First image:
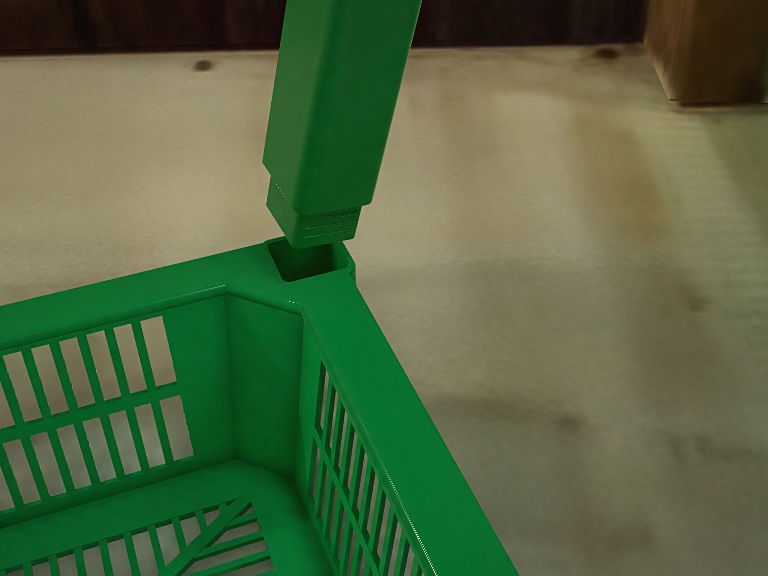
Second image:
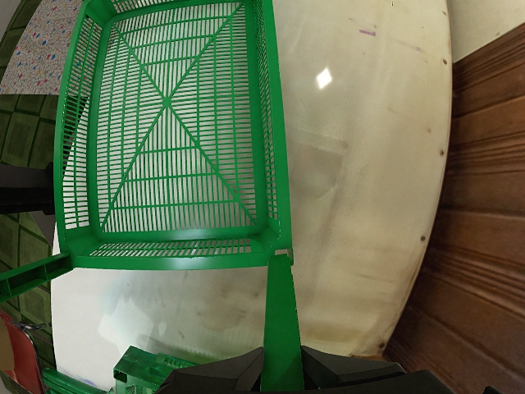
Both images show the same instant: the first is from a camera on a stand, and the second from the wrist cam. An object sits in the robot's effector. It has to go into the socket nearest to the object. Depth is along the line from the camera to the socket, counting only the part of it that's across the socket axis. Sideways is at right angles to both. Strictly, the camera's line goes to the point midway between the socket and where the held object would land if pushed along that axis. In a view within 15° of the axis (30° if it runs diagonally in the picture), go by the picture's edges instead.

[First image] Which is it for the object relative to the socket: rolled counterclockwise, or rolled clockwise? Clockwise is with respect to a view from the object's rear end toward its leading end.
Counterclockwise
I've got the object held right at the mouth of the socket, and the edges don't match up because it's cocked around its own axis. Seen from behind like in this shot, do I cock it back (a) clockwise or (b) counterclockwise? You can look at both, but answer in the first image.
a
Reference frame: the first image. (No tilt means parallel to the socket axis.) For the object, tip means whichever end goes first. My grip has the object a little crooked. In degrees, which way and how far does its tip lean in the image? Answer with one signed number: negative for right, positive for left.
12.6°
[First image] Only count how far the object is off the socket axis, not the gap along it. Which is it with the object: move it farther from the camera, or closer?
Move it farther from the camera, 5 mm.
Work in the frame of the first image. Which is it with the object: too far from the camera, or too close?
Too close to the camera, 5 mm.
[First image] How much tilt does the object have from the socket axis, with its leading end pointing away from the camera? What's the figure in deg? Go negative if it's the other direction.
3.9
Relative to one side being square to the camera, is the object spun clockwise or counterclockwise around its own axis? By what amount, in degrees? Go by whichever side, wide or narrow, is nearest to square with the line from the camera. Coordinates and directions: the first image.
31.9 degrees counterclockwise
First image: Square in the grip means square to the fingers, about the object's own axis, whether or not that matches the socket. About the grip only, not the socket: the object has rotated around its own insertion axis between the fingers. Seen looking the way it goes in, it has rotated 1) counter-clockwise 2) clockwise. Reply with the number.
1
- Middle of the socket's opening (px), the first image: (307, 254)
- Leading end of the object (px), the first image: (311, 222)
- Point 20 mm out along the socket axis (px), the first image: (301, 184)
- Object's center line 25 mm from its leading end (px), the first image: (329, 130)
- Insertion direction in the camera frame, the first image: [0.02, 0.77, 0.64]
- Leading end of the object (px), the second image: (279, 262)
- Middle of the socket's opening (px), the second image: (283, 257)
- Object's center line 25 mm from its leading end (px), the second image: (280, 276)
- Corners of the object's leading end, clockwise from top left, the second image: (269, 255), (287, 252), (289, 268), (272, 270)
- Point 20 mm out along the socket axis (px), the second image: (287, 263)
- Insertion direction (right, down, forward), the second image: [-0.06, -0.02, 1.00]
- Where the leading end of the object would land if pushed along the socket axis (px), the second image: (278, 258)
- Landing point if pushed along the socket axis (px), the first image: (315, 267)
